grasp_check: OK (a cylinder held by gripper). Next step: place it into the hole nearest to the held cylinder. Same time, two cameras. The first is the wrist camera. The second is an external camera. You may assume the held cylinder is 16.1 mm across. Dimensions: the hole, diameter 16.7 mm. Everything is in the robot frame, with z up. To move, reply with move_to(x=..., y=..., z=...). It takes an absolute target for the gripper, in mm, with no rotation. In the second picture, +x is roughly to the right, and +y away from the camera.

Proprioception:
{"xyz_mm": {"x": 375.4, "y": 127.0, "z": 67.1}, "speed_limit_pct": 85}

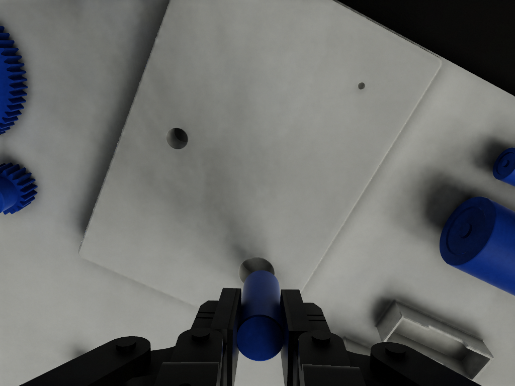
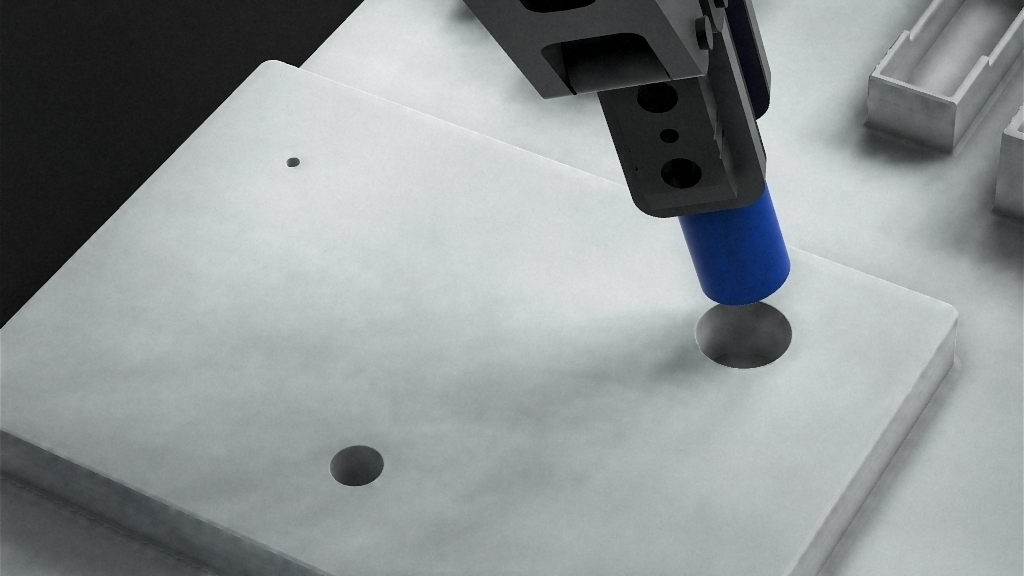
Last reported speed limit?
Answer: 85%
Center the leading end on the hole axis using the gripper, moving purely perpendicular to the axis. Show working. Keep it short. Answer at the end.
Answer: Now at {"x": 375.4, "y": 127.0, "z": 67.1}
Move by {"x": -0.5, "y": -2.8, "z": 0.0}
x: 375.4 - 0.5 = 374.9
y: 127.0 - 2.8 = 124.2
z: 67.1 + 0.0 = 67.1
So: move_to(x=374.9, y=124.2, z=67.1)
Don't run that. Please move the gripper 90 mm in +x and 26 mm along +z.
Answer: move_to(x=465.4, y=127.0, z=93.1)
